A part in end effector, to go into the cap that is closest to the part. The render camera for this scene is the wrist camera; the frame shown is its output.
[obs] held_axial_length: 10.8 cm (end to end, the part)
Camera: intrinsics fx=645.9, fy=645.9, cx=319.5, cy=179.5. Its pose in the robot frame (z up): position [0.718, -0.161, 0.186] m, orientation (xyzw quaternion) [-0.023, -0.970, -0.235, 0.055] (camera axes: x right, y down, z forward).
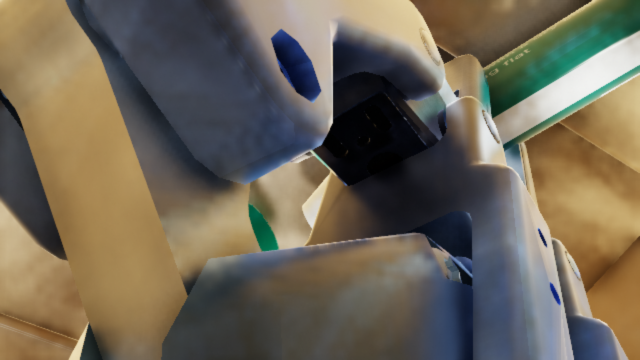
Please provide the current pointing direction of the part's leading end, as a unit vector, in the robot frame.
[0.84, 0.54, -0.06]
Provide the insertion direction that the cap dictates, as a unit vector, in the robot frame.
[0.84, 0.55, -0.05]
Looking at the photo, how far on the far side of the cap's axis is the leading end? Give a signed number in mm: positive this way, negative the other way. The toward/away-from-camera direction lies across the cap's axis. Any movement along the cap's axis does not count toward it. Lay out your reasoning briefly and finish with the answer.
Leading end at (312, 220), cap at (259, 229)
Gap along the axis ≈ 11.4 mm
Pushed straight in, it lands at (272, 244)
Its miss has a component of 2.5 px away from the camera
Scale that way ≈ 1.42 px/mm
Offset = 2.5 / 1.42 = 1.8 mm
=> 1.8
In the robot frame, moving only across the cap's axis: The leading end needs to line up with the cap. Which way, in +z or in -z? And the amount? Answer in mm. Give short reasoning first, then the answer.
Move down in the image ≈ -4.6 mm, along [-0.46, 0.75, 0.47]
Move away from the camera ≈ -1.8 mm, along [-0.30, 0.37, -0.88]
z: -4.6 × 0.47 + -1.8 × -0.88 = -0.6 mm
=> 0.6 mm -z
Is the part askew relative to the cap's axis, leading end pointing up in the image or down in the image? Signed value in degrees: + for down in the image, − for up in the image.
-1
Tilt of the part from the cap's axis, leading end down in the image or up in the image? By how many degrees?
1 deg up
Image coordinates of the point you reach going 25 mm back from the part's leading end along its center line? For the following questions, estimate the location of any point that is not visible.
(405, 164)
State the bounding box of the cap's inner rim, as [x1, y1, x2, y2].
[240, 202, 278, 257]
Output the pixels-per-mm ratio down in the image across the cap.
4.3
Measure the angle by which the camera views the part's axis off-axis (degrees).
75
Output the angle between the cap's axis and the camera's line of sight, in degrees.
71
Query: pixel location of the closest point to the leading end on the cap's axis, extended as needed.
(299, 204)
